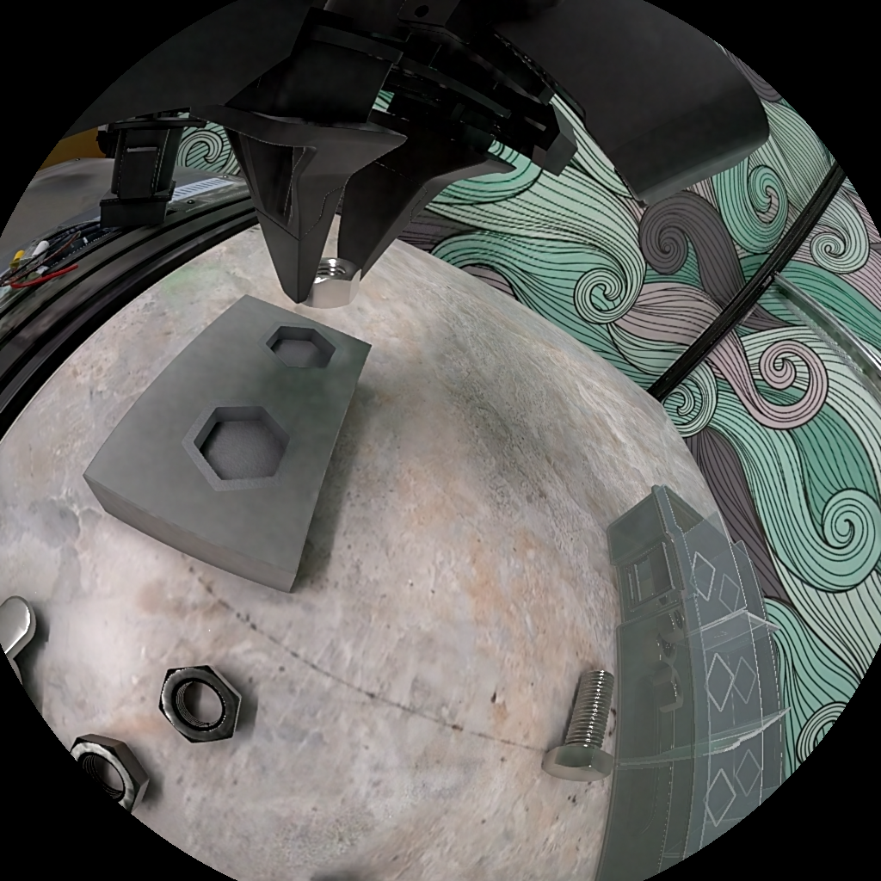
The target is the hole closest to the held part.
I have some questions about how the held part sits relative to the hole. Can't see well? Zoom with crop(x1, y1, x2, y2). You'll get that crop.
crop(230, 240, 400, 410)
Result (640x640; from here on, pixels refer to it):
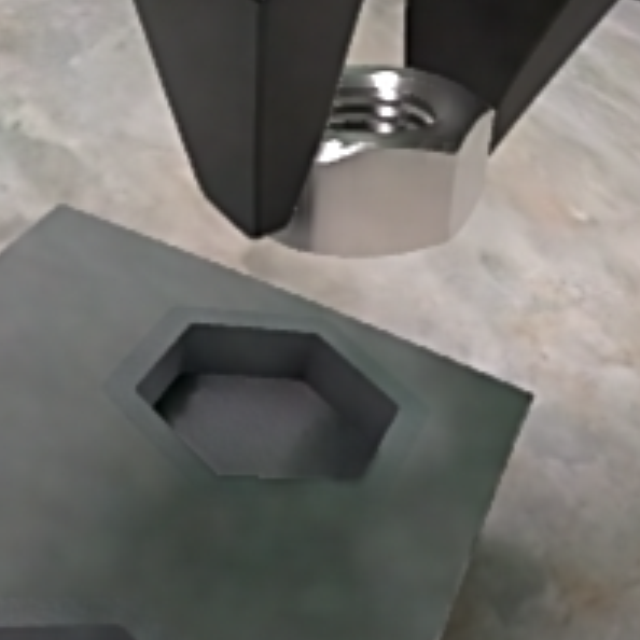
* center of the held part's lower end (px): (359, 209)
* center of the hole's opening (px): (270, 397)
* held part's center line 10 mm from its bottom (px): (365, 123)
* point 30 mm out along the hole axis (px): (345, 166)

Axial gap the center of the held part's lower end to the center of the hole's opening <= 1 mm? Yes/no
no
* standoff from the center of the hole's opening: 23.5 mm
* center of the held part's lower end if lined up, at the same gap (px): (326, 220)
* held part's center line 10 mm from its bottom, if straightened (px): (390, 128)
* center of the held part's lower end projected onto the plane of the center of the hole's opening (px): (302, 381)

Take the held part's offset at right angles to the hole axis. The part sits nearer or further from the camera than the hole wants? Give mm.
Further, 4.7 mm.

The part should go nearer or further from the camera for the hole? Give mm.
Nearer, 4.7 mm.

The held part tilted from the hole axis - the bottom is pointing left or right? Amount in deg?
right, 15°

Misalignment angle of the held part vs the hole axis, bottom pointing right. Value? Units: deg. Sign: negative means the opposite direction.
15
